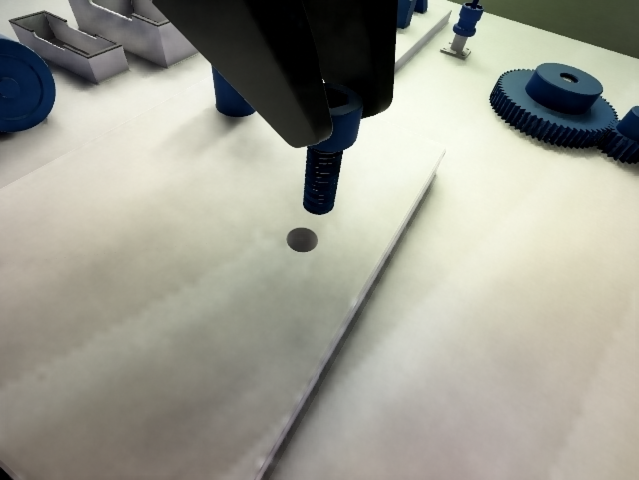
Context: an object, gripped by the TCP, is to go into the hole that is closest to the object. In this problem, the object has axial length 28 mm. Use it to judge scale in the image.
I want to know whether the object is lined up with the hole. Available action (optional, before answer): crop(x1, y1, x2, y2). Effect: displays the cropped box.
crop(200, 80, 410, 290)
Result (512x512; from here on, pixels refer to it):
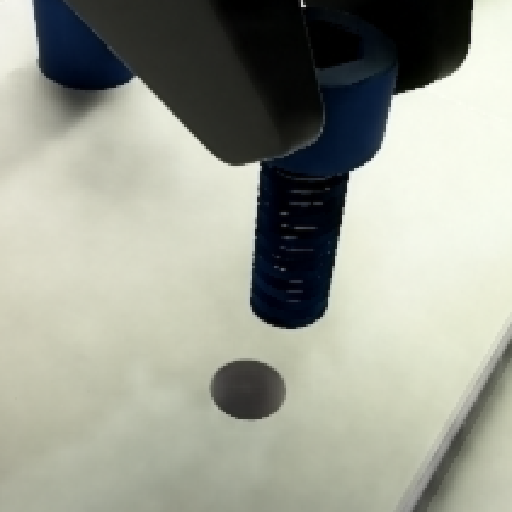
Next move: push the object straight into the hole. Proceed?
No. Move the object 3.2 mm left and 1.3 mm away from the camera. Then push it straight in.
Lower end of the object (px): [288, 303]
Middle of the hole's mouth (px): [248, 388]
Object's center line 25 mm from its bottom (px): [315, 82]
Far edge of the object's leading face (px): [291, 276]
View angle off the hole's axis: 38.6 deg
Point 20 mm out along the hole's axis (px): [262, 266]
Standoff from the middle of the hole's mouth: 16.6 mm
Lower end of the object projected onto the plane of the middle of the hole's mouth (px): [273, 400]
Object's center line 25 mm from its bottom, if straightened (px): [322, 87]
